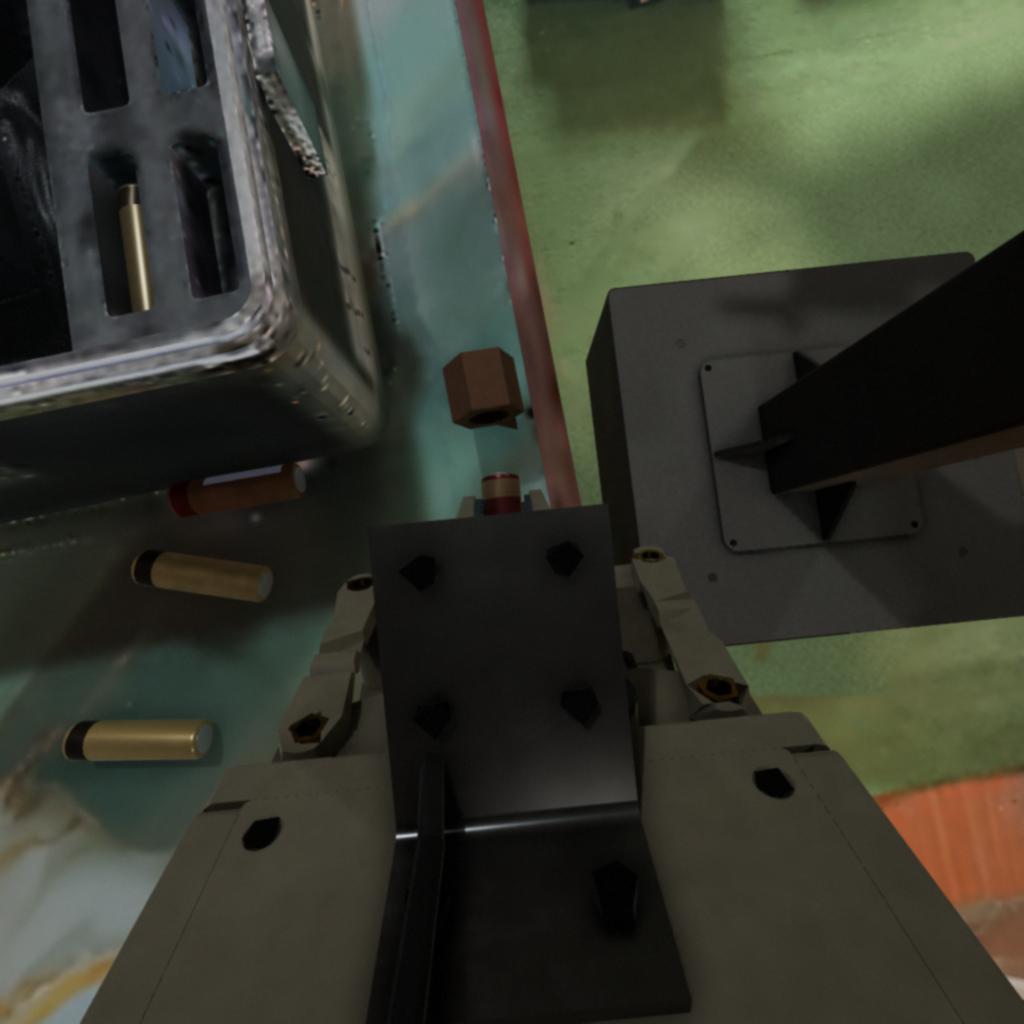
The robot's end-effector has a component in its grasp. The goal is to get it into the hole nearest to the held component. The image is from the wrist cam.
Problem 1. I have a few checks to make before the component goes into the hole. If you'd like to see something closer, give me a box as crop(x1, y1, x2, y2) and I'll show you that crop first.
crop(420, 380, 560, 520)
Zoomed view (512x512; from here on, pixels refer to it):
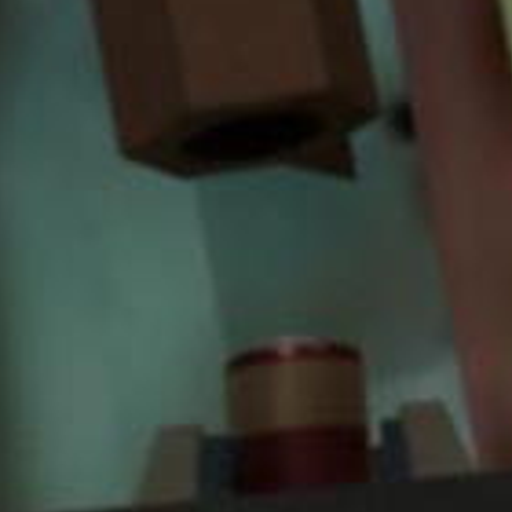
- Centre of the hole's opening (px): [252, 137]
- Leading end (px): [290, 340]
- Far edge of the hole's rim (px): [256, 158]
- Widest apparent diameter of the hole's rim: 150 px
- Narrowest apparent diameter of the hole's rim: 43 px
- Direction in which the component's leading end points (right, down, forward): [-0.09, -0.99, 0.09]
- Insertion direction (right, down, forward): [-0.20, -0.98, 0.10]
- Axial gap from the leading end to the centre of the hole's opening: 20.0 mm

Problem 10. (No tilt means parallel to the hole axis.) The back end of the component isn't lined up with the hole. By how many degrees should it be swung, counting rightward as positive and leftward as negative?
+5.9°

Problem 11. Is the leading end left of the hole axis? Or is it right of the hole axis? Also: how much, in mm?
Left, 0.2 mm

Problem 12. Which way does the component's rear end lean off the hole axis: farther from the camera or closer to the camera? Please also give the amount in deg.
Farther, 0.6°

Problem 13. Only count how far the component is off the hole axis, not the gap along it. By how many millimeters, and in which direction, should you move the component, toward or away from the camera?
3.2 mm toward the camera

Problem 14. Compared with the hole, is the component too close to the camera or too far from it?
Too far
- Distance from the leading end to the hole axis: 3.2 mm
